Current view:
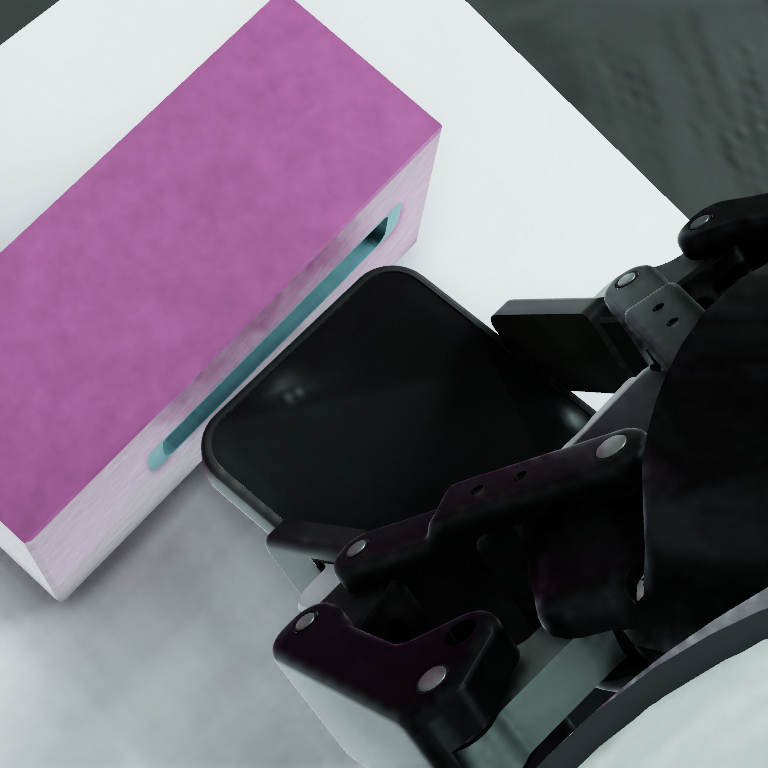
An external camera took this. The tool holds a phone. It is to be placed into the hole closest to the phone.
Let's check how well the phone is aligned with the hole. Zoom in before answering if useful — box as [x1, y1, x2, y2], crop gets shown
[110, 190, 520, 600]
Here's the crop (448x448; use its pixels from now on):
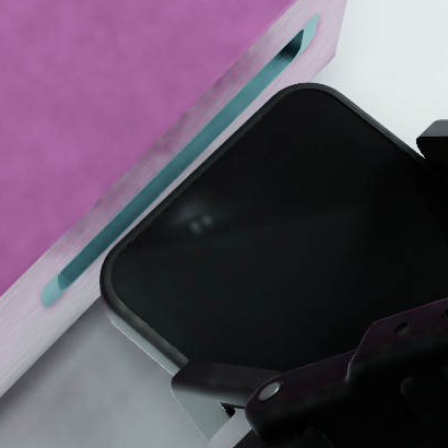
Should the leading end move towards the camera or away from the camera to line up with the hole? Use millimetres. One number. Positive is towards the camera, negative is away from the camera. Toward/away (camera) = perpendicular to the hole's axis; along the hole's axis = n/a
1.3
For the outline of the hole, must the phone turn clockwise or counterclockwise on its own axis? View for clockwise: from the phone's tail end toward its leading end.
counterclockwise
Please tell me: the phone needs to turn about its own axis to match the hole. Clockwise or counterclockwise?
counterclockwise
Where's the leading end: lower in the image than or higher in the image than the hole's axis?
lower
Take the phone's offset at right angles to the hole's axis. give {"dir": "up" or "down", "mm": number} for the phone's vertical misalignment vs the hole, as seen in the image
{"dir": "down", "mm": 1.2}
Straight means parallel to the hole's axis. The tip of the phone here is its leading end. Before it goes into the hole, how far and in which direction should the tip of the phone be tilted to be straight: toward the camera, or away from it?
6° toward the camera
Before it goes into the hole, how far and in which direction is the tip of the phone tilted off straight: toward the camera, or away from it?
6° away from the camera
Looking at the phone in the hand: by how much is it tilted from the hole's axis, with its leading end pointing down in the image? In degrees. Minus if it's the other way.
2
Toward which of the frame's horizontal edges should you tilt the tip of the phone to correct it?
Toward the top edge
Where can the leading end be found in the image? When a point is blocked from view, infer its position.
[194, 177]
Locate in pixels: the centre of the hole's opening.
[183, 159]
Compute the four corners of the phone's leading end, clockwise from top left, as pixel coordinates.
[94, 261], [289, 76], [287, 100], [96, 282]
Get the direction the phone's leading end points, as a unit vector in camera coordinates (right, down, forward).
[-0.75, -0.61, 0.26]
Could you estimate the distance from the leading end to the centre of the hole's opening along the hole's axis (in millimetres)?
3.9 mm
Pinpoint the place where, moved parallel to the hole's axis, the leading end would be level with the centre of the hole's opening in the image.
[180, 165]
